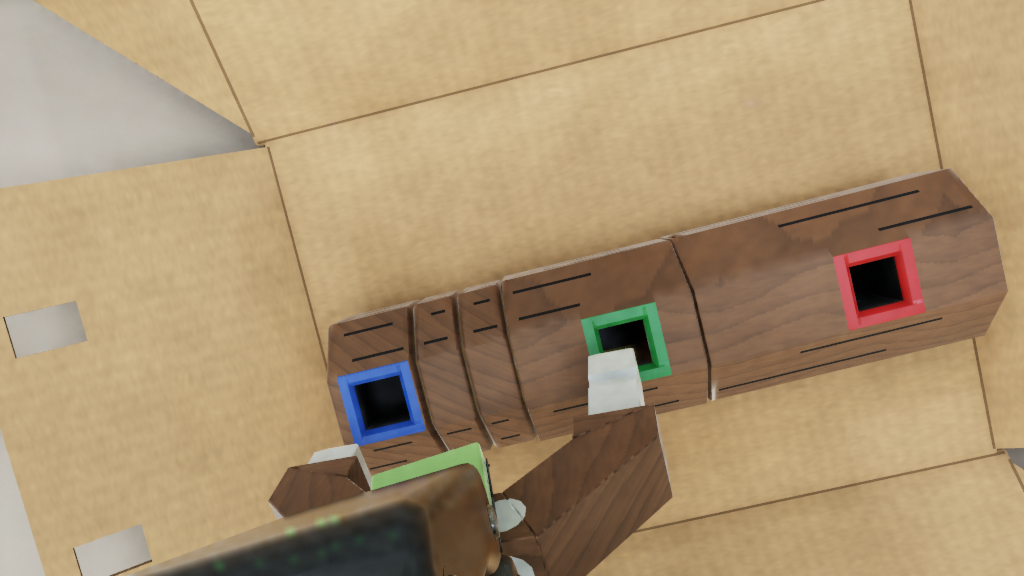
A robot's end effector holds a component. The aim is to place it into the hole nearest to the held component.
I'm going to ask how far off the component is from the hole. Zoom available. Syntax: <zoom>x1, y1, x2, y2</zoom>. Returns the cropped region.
<zoom>520, 260, 720, 460</zoom>
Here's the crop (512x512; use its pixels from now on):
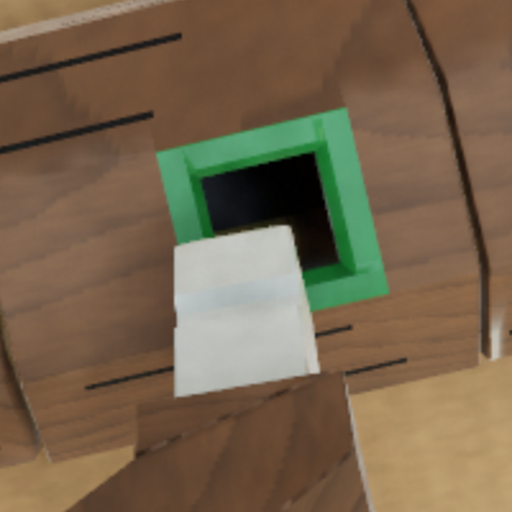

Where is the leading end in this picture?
(242,269)

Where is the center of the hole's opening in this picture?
(272,223)

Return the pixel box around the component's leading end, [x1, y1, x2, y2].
[184, 218, 299, 318]

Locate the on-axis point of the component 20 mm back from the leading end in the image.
(250,373)

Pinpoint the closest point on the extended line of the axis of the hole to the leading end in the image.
(281,237)

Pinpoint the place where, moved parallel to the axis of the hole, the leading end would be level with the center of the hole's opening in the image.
(234,254)

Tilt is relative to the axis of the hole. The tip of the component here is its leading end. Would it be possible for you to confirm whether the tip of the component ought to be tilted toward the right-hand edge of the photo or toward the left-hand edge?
It ought to be tilted toward the left-hand edge.

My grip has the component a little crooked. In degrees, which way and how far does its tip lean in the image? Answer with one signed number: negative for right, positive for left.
-3°

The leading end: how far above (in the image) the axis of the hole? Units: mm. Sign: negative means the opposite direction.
-3

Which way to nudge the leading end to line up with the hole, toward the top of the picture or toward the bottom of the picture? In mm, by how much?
3 mm up

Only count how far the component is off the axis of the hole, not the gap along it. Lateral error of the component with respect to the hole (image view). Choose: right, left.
Left

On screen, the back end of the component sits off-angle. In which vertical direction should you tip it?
Up

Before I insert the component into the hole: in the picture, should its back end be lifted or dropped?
Lifted

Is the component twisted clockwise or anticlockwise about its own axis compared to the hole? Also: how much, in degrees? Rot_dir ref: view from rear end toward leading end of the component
0°

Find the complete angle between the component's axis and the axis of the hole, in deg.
18
